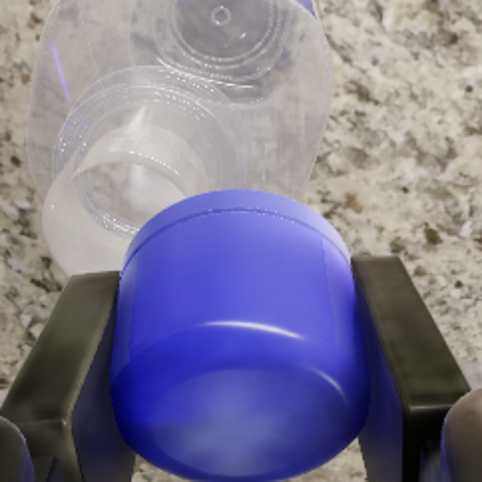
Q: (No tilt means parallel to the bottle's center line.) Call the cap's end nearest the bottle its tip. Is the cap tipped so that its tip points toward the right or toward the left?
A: Its tip points toward the left.
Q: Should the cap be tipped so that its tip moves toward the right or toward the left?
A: Its tip should move toward the right.
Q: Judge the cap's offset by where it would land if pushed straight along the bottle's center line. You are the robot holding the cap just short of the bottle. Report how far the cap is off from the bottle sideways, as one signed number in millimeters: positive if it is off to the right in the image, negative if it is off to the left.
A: +17.0 mm
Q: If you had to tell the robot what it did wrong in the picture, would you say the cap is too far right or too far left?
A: I'd say it's too far right.
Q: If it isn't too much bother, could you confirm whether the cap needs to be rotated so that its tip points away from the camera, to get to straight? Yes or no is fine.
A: Yes
